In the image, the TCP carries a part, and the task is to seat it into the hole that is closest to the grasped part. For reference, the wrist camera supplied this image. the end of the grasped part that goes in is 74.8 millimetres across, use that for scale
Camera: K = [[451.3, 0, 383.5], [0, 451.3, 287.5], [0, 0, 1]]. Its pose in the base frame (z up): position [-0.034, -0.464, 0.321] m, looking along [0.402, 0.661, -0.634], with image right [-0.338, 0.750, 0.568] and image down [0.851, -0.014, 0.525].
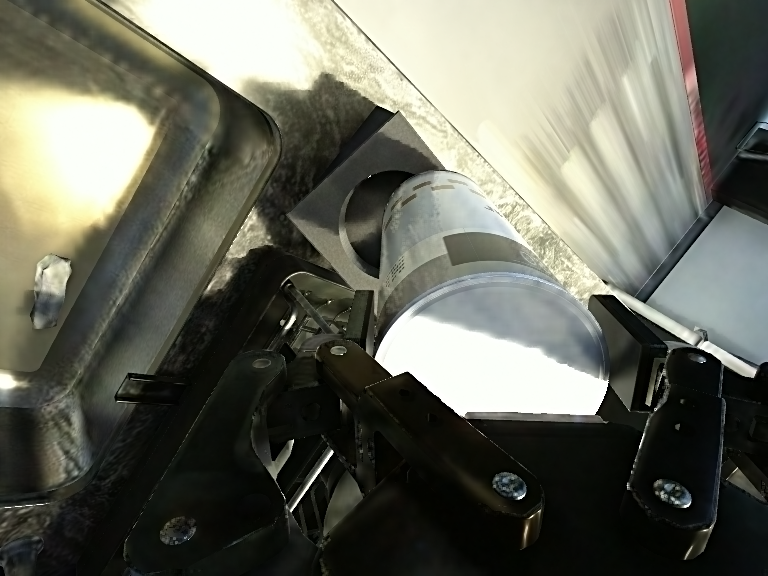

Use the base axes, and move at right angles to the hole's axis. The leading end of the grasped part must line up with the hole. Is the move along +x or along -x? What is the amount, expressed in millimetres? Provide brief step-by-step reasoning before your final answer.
Move right ≈ -30.3 mm, along [-0.35, 0.70, 0.62]
Move down in the image ≈ 4.2 mm, along [0.93, 0.17, 0.33]
x: -30.3 × -0.35 + 4.2 × 0.93 = 14.5 mm
Answer: +x, 14.5 mm
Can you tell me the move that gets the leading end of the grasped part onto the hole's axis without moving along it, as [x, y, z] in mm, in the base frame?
[14.4, -20.5, -17.5]
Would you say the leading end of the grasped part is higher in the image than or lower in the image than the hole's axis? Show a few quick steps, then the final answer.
Leading end at (437, 225), hole at (393, 227)
Gap along the axis ≈ 16.9 mm
Pushed straight in, it lands at (436, 222)
Its miss has a component of 5.8 px up in the image
Scale that way ≈ 1.4 px/mm
Offset = 5.8 / 1.4 = 4.1 mm
Answer: higher
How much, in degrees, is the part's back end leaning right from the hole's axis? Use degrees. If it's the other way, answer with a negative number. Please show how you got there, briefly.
Leading end at (437, 225)
50 mm back along its center line: (445, 250)
If it were straight, that would be at (440, 238)
The difference has a component of 5.2 px right
At about 1.76 px/mm, that's 5.2 / 1.76 = 3.0 mm
Its back end leans asin(3.0 / 50) = 3° that way, so its leading end points left
Answer: 3
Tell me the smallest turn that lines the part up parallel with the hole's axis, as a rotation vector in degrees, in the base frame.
[6, -5, -4]
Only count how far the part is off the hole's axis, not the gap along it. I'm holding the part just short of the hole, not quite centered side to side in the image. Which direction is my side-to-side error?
Rightward.
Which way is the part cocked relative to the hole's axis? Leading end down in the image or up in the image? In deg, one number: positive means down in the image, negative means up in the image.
-8
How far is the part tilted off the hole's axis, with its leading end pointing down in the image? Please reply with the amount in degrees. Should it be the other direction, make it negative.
-8
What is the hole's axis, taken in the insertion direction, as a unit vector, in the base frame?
[0.13, 0.69, -0.71]
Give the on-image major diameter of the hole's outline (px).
111 px
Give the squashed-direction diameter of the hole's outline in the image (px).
110 px
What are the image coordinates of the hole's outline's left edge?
(338, 227)
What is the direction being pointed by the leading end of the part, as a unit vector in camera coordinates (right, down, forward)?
[0.01, -0.41, 0.91]
